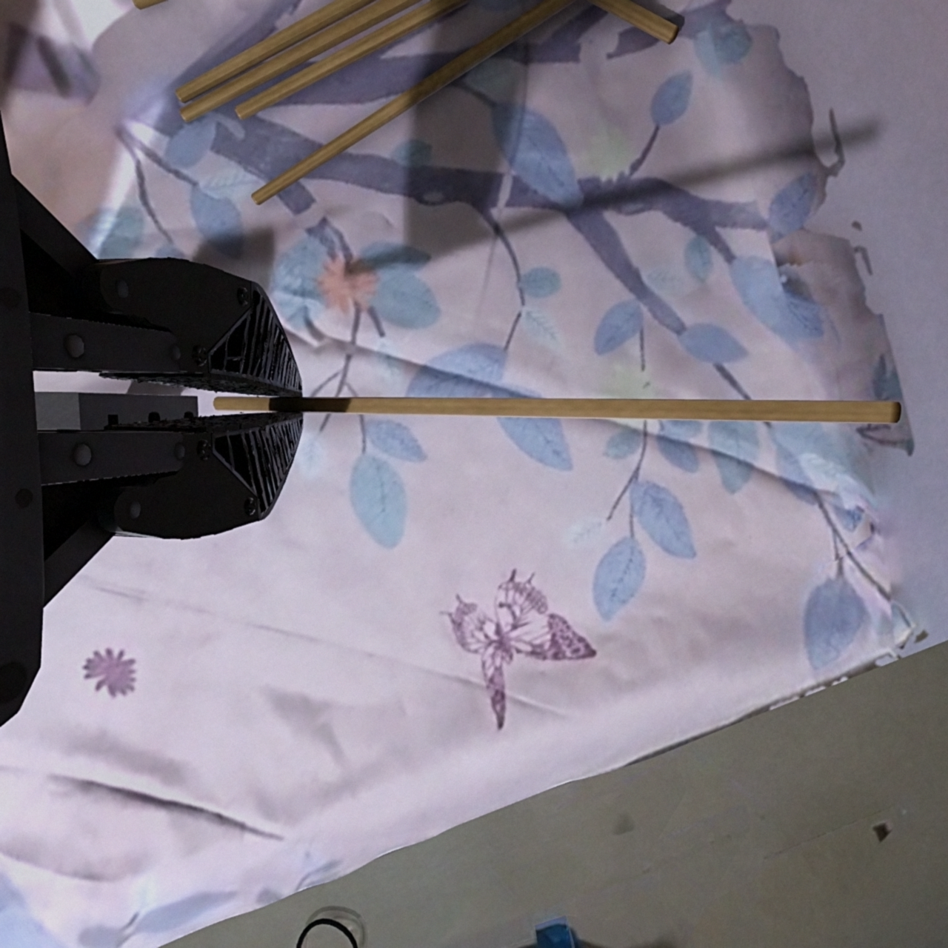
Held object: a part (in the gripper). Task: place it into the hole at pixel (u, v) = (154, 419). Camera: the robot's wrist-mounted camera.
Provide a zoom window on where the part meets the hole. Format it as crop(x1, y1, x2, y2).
crop(60, 280, 280, 500)
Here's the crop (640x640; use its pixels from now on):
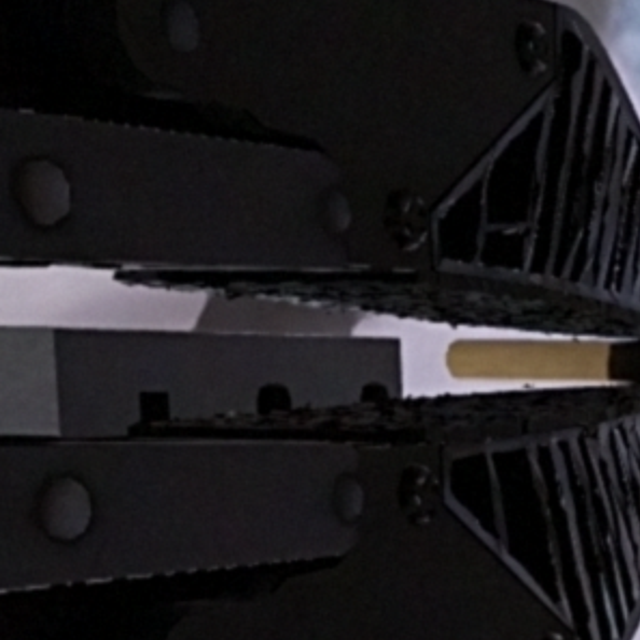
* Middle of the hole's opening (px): (274,406)
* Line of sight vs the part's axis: 50°
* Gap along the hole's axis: 31 mm
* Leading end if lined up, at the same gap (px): (489,411)
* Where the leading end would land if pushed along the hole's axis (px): (235,356)
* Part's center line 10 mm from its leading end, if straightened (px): (529,361)
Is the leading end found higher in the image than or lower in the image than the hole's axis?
Higher
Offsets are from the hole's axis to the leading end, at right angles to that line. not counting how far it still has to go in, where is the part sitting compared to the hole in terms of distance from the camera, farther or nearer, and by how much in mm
nearer, 7 mm
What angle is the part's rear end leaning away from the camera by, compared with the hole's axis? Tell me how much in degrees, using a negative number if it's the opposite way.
-5
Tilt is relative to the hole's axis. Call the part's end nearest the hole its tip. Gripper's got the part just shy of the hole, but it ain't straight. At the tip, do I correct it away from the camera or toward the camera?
Toward
